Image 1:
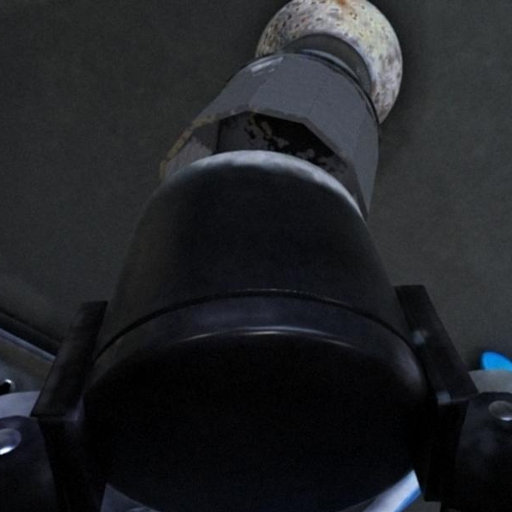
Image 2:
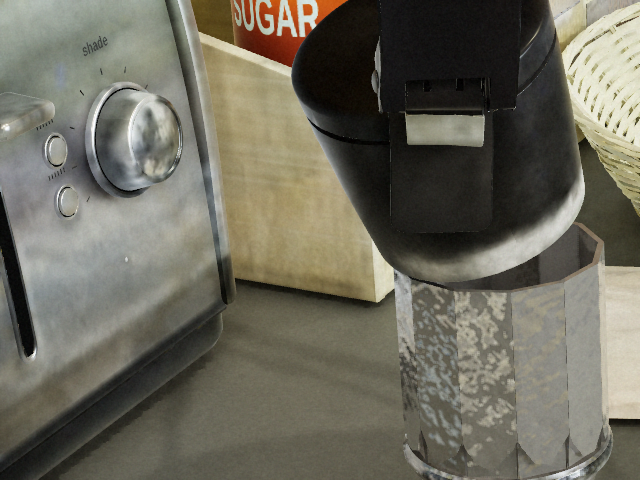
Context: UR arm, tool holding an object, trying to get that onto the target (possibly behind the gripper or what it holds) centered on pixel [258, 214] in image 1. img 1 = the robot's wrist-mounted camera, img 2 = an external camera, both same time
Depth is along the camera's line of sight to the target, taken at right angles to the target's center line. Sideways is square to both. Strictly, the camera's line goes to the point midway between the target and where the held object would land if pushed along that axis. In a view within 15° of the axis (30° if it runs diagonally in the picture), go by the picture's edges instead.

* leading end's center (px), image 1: [250, 247]
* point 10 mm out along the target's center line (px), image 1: [249, 233]
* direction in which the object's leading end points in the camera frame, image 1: [-0.02, -0.74, 0.68]
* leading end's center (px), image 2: [480, 214]
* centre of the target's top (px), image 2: [498, 250]
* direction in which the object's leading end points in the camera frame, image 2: [0.32, 0.78, 0.55]
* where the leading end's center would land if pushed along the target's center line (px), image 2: [482, 251]
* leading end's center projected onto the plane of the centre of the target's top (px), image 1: [259, 229]
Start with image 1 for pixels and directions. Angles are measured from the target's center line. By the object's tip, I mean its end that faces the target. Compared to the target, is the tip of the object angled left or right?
Left.
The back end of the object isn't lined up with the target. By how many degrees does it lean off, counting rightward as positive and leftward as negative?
+17.3°
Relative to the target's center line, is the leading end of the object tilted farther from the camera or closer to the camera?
closer
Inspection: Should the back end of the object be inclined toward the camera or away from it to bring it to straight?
The back end should be inclined 7.3° toward the camera.
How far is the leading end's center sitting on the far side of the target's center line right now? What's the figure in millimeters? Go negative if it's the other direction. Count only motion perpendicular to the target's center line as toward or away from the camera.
+3.4
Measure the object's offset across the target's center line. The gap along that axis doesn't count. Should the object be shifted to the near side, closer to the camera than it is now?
Yes
